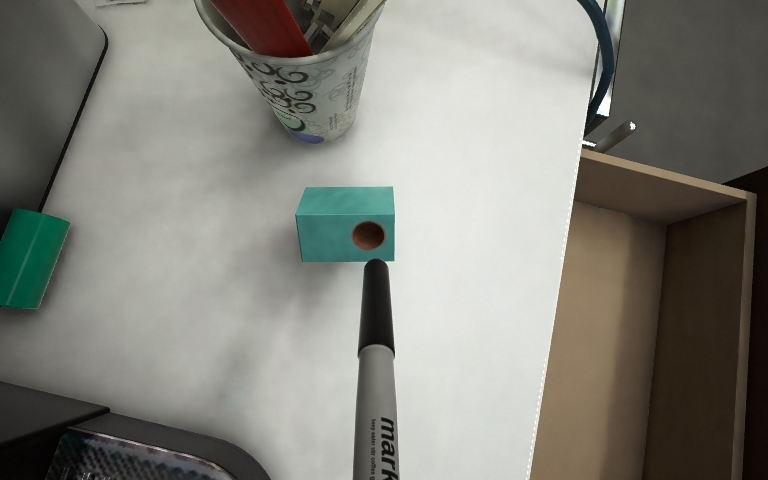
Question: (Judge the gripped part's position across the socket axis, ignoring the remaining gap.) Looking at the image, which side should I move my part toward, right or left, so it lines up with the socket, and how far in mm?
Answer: Left, 4.1 mm
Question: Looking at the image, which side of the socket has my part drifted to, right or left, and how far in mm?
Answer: Right, 4.1 mm
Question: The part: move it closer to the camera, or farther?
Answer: Farther
